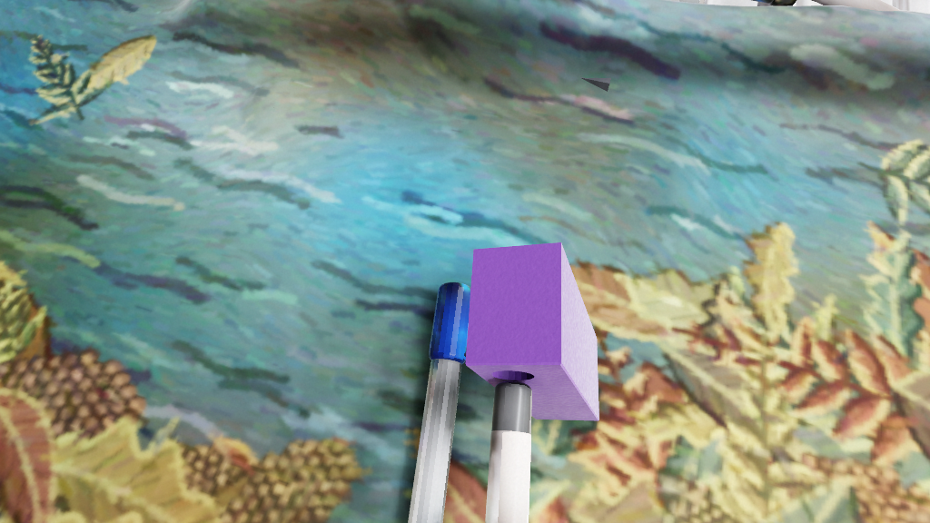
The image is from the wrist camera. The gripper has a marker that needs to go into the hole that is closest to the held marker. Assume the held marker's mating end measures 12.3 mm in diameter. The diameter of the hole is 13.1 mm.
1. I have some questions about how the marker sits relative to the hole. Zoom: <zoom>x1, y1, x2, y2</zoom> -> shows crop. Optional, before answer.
<zoom>390, 313, 600, 523</zoom>
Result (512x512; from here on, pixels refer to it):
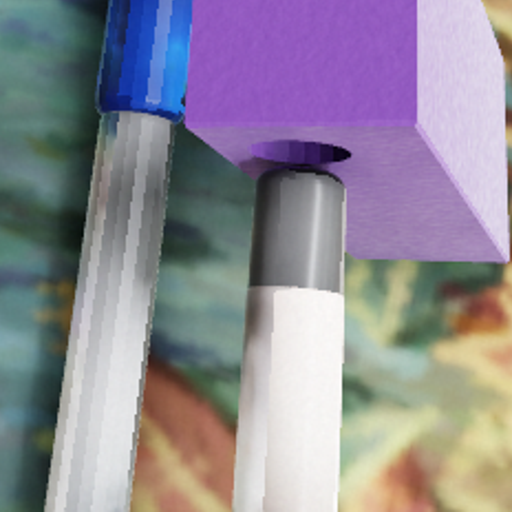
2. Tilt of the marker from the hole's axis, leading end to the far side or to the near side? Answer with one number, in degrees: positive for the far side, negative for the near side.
-1
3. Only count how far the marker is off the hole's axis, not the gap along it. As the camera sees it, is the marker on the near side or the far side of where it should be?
the far side
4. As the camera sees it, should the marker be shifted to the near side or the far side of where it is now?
the near side
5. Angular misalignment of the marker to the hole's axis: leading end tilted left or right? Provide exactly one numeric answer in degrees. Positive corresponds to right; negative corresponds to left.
1
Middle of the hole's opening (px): x=299, y=152
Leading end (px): x=300, y=172
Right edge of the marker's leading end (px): x=345, y=175
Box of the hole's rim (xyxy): [247, 140, 351, 163]
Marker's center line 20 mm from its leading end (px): x=293, y=334
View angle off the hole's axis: 78°
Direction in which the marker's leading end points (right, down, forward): [0.08, -0.92, 0.39]
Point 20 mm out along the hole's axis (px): x=293, y=319
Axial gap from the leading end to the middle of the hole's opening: 1.3 mm
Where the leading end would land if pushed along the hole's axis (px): x=301, y=162
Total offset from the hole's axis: 5.9 mm
